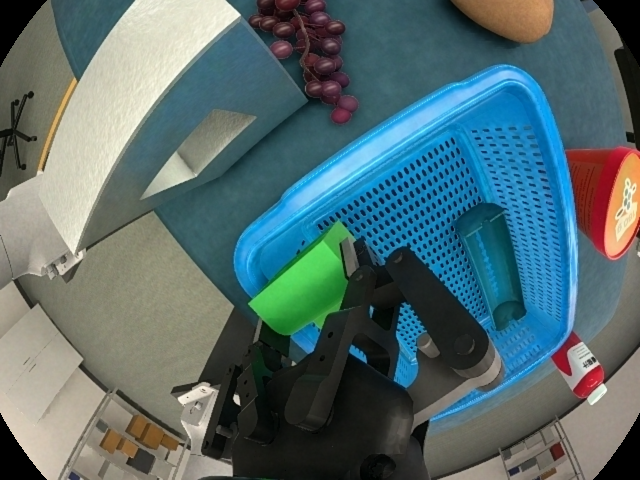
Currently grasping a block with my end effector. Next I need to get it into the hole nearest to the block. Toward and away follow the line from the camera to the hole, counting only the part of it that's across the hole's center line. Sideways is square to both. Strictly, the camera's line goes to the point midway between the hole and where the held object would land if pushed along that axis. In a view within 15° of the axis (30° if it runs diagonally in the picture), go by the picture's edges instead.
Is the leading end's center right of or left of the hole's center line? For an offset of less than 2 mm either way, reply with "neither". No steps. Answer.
Right

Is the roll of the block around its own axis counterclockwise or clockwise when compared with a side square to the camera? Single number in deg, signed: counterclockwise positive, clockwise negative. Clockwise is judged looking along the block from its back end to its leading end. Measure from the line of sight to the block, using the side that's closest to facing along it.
24

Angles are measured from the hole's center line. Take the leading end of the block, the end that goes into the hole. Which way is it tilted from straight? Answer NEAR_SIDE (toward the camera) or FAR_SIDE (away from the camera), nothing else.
FAR_SIDE

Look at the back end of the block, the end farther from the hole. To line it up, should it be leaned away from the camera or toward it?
Away

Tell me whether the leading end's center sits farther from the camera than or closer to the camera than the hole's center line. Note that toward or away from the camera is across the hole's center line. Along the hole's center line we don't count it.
Farther
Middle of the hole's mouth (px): [201, 151]
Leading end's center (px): [297, 257]
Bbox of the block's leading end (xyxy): [247, 219, 338, 304]
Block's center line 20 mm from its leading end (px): [317, 279]
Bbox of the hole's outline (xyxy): [138, 108, 258, 201]
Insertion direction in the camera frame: [-0.60, -0.74, -0.29]
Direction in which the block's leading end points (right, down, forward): [-0.66, -0.75, -0.06]

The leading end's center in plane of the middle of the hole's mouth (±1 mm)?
No
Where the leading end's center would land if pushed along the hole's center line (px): [208, 152]
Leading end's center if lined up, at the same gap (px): [297, 265]
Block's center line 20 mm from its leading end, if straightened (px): [315, 278]
